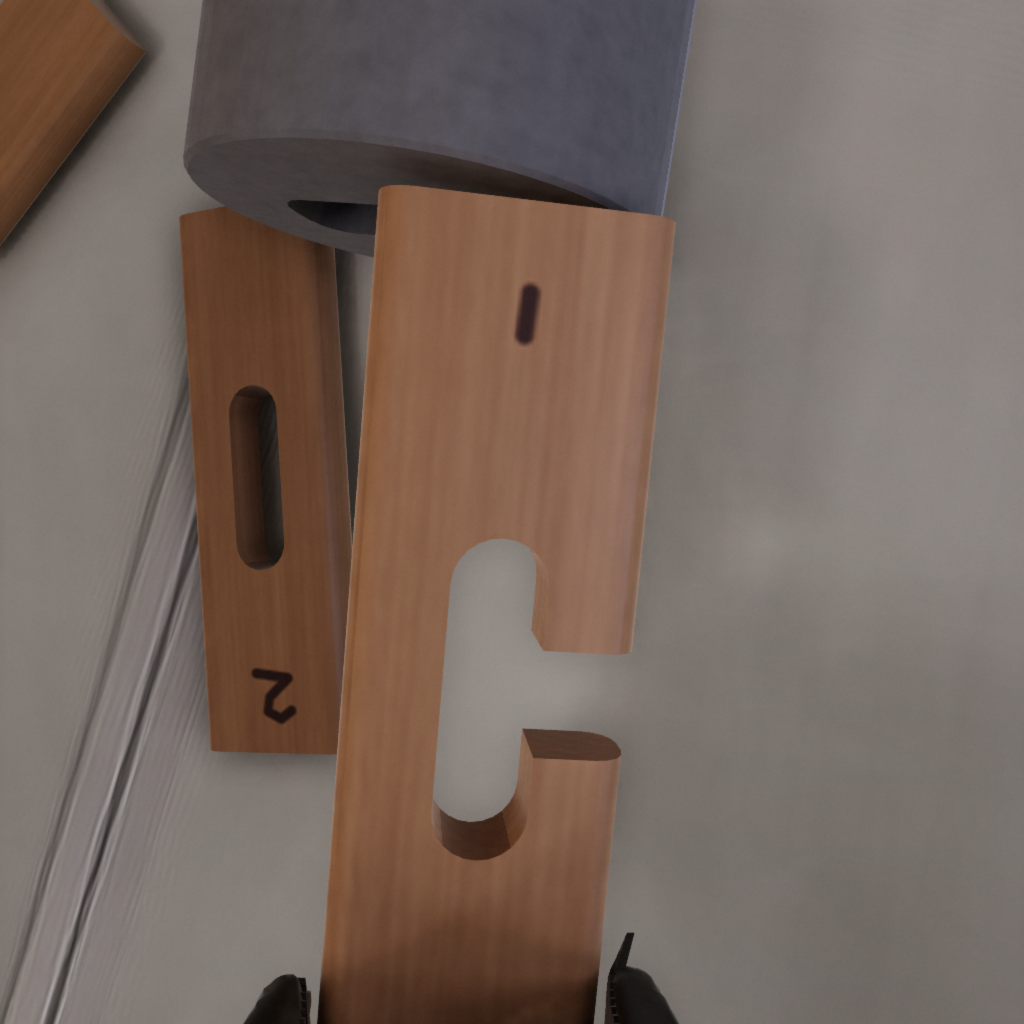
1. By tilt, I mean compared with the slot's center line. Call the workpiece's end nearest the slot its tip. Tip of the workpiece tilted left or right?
Left

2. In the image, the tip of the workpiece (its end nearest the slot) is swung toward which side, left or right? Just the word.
left

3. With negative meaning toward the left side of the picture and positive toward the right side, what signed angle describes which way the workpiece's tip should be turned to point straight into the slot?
+3.5°

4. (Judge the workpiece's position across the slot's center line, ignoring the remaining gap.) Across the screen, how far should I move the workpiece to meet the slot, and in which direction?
10.2 mm to the left

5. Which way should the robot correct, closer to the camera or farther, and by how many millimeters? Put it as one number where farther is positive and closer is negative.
+21.0 mm
